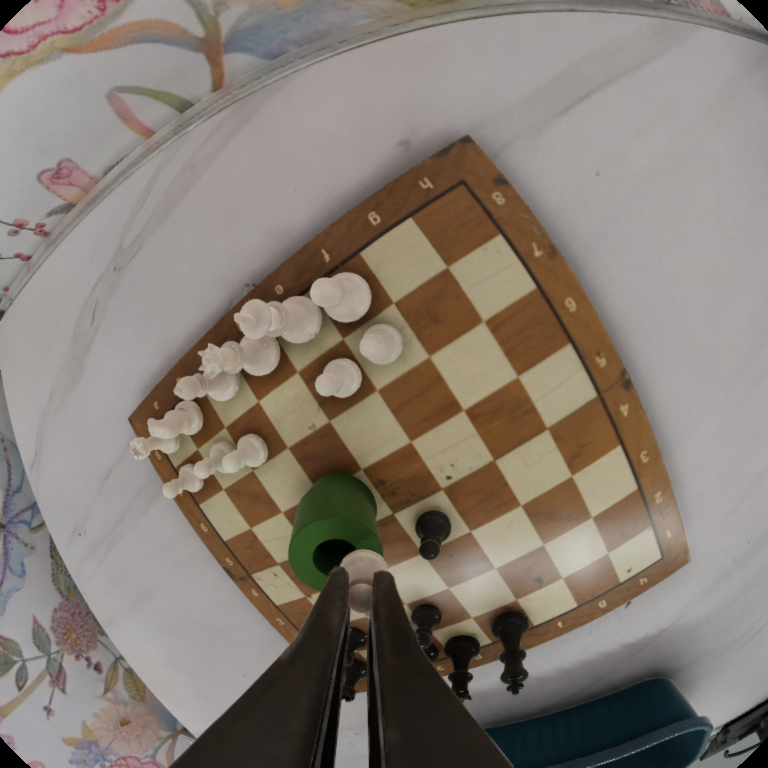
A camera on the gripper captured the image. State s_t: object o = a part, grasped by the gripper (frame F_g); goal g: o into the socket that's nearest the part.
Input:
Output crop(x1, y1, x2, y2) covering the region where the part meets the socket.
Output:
crop(260, 490, 430, 660)
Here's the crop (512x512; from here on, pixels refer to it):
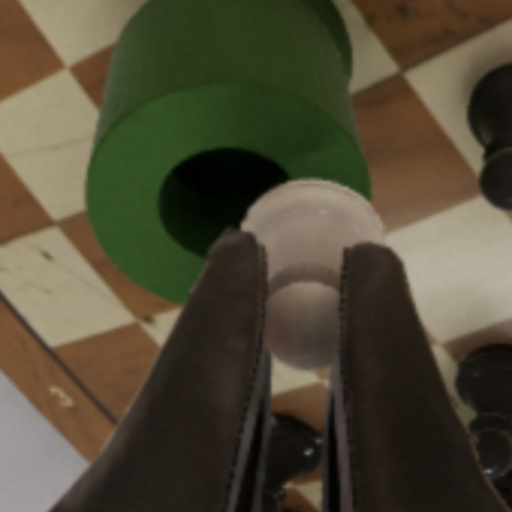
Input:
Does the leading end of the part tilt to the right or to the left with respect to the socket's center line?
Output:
right
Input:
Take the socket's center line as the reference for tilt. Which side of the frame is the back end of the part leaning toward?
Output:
Left
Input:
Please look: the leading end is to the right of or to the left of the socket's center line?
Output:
right
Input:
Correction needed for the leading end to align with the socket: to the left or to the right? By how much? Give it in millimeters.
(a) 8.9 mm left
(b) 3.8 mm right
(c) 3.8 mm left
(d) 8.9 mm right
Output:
a
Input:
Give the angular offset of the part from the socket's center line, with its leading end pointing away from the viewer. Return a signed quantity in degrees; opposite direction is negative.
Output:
13
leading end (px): x=312, y=244
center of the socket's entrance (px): x=228, y=206
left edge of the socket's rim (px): x=157, y=209
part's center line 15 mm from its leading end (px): x=308, y=304
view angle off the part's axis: 23°
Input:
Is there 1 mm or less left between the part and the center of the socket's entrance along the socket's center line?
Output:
no
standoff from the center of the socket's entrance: 12.0 mm
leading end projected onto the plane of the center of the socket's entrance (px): x=304, y=186
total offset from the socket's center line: 9.2 mm
